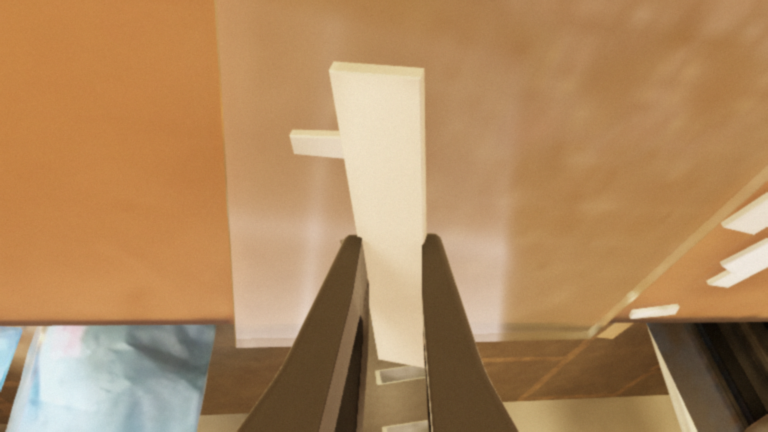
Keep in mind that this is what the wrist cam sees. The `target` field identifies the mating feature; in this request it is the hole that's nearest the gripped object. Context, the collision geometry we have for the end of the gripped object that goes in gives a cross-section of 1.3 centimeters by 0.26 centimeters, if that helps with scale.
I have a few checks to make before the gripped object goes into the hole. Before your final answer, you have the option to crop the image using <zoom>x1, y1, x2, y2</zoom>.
<zoom>340, 240, 510, 410</zoom>
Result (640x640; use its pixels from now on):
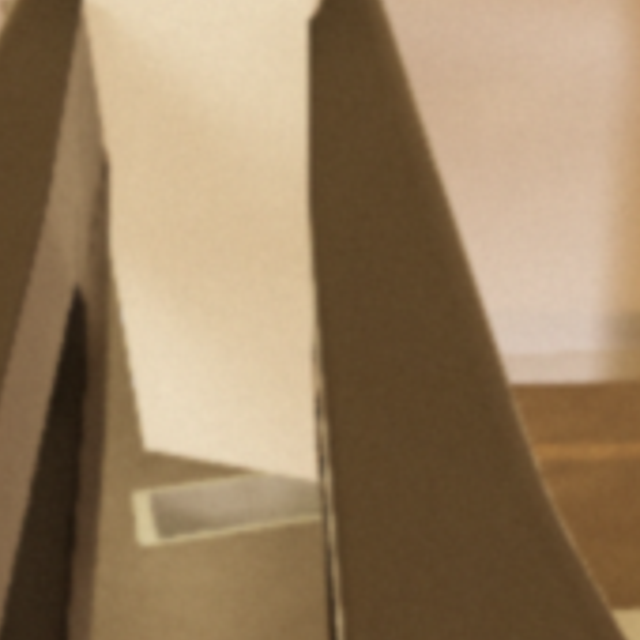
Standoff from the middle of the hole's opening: 2 mm
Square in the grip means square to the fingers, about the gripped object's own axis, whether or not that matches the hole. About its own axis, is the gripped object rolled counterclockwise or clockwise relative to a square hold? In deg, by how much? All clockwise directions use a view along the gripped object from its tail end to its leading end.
11 degrees clockwise
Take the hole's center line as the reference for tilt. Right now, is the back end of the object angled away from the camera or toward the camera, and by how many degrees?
Away from the camera, 5 degrees
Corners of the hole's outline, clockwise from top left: x=147, y=493, x=341, y=463, x=350, y=510, x=153, y=540
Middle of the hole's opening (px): x=248, y=501
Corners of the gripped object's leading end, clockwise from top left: x=152, y=416, x=332, y=451, x=325, y=485, x=143, y=450
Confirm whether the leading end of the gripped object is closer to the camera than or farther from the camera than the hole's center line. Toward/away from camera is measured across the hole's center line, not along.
Farther
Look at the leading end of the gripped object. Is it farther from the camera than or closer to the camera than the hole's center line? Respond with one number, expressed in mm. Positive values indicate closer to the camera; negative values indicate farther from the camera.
-3
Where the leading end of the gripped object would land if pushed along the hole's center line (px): x=238, y=464
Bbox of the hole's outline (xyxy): [147, 463, 350, 540]
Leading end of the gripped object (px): x=237, y=450
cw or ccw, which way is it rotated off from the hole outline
cw
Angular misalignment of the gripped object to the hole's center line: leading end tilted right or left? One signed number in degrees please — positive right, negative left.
0
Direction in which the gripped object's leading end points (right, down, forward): [0.08, 0.68, 0.73]
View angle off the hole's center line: 21 degrees
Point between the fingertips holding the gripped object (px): x=204, y=32
